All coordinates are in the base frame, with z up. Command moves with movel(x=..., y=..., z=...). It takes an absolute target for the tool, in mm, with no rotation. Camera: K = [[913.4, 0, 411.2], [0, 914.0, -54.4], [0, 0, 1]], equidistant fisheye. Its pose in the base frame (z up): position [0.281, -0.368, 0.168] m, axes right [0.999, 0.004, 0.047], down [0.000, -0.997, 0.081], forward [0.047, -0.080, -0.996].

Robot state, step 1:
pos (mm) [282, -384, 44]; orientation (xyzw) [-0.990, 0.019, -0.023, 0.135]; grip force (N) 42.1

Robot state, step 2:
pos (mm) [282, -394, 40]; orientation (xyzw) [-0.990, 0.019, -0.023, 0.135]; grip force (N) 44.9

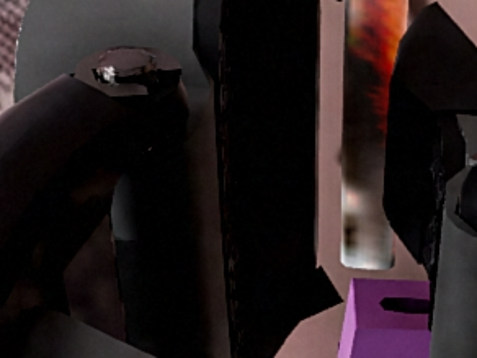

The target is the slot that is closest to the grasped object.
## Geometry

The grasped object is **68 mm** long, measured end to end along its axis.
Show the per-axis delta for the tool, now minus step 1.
[0, -10, -4]

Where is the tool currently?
[282, -394, 40]
